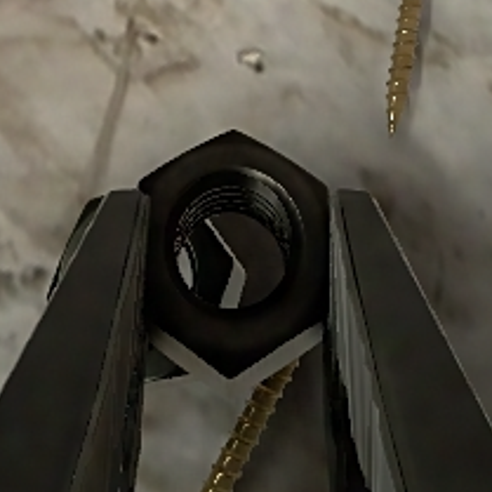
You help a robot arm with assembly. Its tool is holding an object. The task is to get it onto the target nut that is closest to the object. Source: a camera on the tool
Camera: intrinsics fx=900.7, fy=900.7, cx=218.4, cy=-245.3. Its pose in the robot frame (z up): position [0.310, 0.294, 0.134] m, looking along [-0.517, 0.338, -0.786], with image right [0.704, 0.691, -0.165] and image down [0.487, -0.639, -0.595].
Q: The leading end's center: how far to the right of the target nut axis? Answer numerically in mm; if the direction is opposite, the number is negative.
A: 13

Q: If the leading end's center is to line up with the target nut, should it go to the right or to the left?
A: left

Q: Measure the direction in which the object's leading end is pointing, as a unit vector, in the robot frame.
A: [-0.02, -0.21, -0.98]

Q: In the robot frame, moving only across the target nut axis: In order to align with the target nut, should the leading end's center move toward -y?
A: yes

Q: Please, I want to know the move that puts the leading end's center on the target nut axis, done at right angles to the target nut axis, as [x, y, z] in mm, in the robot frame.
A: [-9.2, -8.5, 0.0]

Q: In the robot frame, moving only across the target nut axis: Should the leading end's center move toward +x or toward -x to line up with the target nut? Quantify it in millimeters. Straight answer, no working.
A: 9 mm -x

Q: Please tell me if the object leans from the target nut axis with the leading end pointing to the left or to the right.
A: left

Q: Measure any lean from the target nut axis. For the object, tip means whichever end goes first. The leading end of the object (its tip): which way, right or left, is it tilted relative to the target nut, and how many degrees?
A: Left, 9°

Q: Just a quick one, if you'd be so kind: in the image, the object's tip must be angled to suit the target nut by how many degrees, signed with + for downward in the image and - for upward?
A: -8°

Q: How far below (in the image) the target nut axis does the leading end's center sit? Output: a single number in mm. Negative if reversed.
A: 0

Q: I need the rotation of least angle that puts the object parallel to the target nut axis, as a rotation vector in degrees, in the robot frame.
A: [12, -1, 0]

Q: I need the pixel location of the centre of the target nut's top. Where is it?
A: (137, 280)

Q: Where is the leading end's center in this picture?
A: (231, 273)

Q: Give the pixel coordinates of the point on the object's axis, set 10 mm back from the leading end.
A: (231, 245)

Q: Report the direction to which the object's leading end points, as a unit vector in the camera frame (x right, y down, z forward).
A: [0.00, 0.71, 0.71]

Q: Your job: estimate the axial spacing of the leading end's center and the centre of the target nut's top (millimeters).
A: 7

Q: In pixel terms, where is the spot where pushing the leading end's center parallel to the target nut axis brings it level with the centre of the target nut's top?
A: (240, 281)

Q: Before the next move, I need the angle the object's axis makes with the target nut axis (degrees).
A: 12
